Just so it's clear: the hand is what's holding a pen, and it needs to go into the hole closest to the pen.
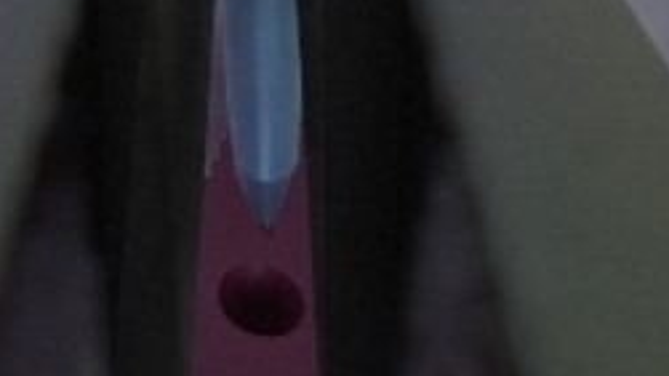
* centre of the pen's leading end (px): (268, 235)
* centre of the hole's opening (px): (261, 299)
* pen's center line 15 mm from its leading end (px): (261, 108)
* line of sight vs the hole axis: 41°
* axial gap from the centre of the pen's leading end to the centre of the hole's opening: 0.85 cm
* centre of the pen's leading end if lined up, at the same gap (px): (281, 241)
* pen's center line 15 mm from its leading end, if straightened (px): (305, 121)
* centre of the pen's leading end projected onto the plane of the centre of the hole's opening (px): (249, 294)
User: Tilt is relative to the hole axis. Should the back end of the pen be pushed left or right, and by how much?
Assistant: Right, 16°
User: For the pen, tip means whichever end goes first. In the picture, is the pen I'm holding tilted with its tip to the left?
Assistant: No
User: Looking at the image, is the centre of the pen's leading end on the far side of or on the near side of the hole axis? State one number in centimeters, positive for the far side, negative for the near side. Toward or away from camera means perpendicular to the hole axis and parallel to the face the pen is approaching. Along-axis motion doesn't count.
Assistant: 0.01
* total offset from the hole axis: 0.13 cm
